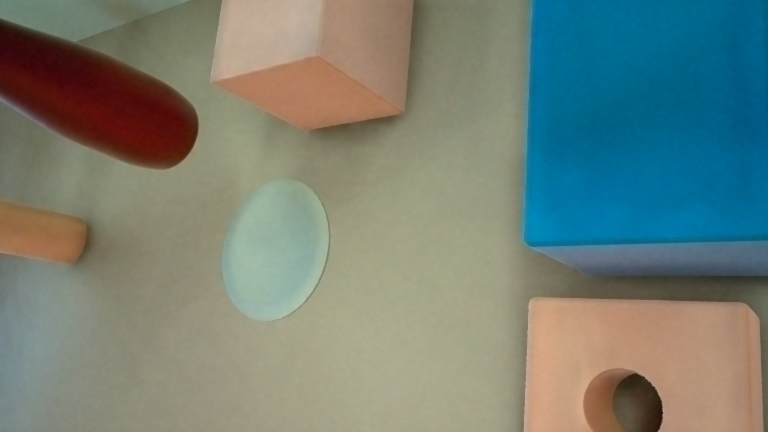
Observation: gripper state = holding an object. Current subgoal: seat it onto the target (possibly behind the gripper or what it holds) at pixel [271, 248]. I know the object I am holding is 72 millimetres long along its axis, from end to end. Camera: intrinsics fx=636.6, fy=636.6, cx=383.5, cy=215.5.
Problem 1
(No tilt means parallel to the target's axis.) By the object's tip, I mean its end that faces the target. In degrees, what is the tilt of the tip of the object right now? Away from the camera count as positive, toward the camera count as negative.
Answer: +9.7°
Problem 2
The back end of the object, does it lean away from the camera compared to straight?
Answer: No
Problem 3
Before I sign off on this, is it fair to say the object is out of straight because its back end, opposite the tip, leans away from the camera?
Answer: No
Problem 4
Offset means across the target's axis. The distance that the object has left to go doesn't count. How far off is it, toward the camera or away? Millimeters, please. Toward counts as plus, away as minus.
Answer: -16.1 mm
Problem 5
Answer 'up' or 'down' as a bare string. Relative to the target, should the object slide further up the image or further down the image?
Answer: down
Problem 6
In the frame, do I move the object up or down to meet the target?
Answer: down
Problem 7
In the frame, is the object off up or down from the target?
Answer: up
